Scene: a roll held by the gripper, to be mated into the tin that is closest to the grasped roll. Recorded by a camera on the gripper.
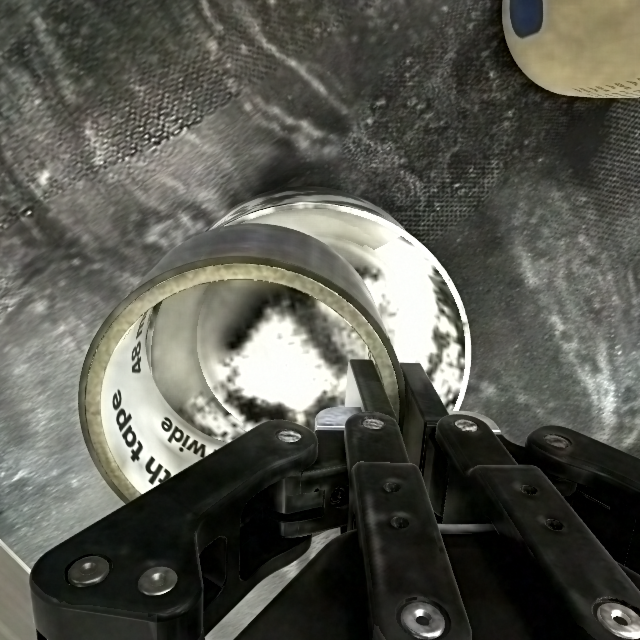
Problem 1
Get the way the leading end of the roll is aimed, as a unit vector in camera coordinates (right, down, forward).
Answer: [-0.04, -0.32, 0.95]
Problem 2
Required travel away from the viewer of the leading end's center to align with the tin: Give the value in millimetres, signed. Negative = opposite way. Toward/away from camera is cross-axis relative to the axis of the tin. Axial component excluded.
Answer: 9
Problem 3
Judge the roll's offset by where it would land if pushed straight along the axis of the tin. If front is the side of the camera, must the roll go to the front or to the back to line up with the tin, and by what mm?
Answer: To the back, 9 mm.
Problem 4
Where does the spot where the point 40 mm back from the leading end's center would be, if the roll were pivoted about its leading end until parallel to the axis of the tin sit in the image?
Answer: (248, 401)
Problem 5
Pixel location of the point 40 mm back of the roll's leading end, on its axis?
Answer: (247, 401)
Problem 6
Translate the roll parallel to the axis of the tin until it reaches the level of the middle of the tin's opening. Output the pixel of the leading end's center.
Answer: (257, 343)
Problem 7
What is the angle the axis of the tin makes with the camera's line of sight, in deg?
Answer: 23°
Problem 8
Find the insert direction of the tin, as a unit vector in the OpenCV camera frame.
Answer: [-0.05, -0.31, 0.95]
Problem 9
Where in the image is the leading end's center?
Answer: (256, 349)
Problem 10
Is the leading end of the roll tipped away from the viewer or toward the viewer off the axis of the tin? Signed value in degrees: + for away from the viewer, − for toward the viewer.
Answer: 0
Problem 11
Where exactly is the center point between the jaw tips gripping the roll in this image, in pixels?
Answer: (381, 392)
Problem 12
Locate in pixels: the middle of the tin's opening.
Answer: (309, 367)
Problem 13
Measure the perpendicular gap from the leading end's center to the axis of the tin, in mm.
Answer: 21 mm
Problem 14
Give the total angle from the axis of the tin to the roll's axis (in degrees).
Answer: 1°
